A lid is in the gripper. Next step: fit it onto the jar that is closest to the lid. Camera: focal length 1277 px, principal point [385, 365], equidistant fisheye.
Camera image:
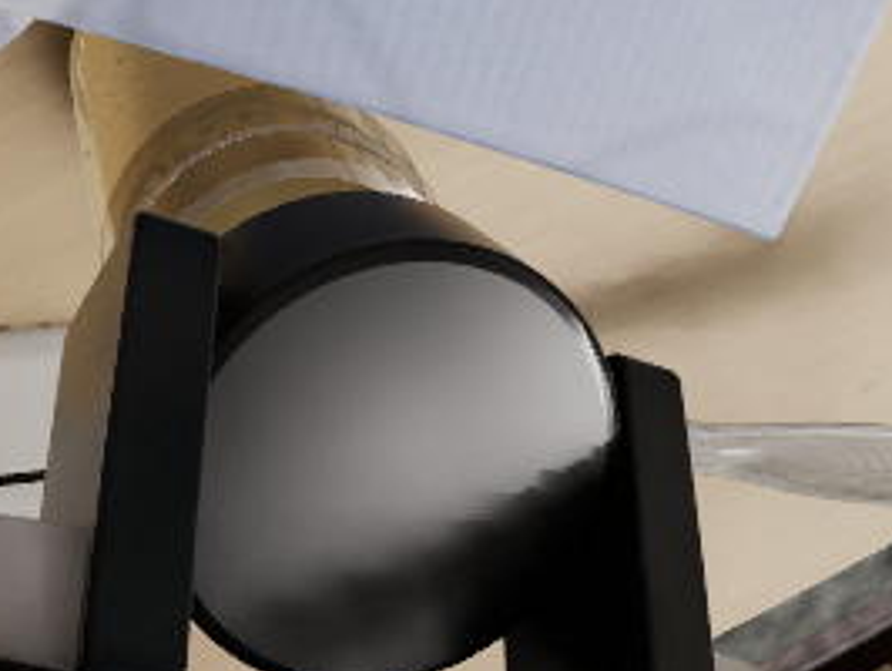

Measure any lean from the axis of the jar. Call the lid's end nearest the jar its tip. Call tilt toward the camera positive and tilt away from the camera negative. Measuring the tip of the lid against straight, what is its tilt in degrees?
-6°
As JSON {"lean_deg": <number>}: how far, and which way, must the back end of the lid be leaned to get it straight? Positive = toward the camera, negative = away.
{"lean_deg": -6}
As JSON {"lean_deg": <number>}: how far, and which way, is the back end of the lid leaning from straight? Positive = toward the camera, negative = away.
{"lean_deg": 6}
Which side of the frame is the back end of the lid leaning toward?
Right
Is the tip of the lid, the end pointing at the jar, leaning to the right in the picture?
No
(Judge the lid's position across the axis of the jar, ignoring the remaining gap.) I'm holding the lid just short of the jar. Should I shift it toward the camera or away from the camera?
I should shift it away from the camera.
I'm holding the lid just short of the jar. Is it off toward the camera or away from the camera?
It's off toward the camera.
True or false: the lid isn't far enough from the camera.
True
